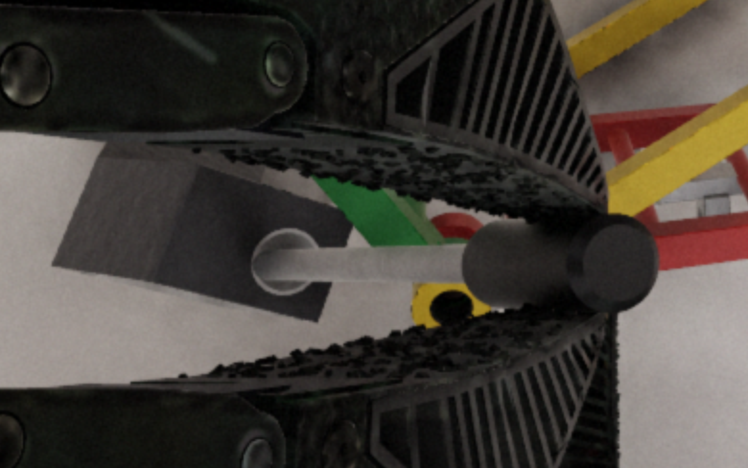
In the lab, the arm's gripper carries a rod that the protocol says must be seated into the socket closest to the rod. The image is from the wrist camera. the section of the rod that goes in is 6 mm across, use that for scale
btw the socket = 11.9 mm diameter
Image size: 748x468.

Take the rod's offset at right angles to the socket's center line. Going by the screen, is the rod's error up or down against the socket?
The error is down on the screen.

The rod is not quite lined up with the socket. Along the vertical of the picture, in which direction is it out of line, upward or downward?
Downward

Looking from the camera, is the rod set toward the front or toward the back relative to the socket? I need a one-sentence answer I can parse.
It is set toward the front.

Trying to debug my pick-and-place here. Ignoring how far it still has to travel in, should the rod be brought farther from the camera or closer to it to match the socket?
Farther

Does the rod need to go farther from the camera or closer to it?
Farther from the camera, by 5.2 mm.

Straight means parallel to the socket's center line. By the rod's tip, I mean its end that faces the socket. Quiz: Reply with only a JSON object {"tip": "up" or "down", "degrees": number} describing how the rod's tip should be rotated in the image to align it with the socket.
{"tip": "up", "degrees": 3}

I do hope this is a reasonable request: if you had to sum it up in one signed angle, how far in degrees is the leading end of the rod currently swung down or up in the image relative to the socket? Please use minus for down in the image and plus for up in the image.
-3°

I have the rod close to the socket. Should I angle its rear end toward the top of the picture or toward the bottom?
Bottom

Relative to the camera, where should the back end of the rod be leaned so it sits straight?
Away from the camera

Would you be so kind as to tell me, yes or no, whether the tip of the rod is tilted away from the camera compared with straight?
Yes

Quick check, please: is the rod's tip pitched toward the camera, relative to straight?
No
